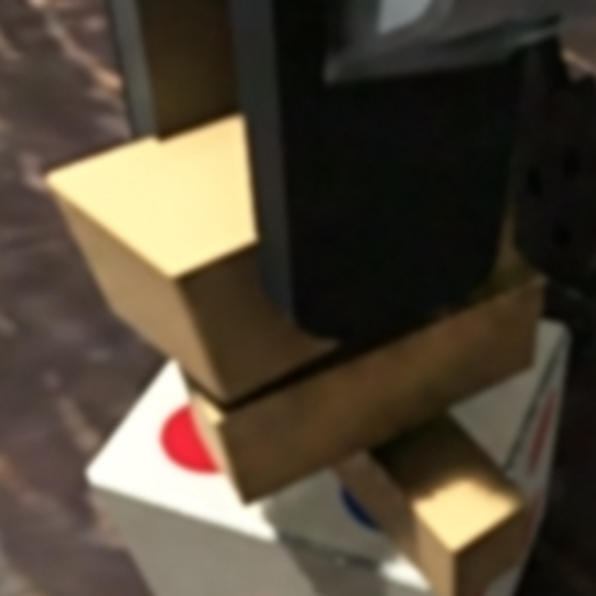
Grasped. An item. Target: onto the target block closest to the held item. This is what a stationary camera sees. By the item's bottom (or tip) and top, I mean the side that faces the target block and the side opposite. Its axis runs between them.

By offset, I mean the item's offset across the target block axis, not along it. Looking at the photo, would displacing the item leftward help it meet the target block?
No

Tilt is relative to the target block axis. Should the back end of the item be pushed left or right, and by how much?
Right, 3°

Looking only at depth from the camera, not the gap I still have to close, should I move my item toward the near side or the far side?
Toward the far side.

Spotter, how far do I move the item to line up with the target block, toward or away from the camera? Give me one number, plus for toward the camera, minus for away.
-2.0 mm

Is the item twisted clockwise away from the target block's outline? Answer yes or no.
No
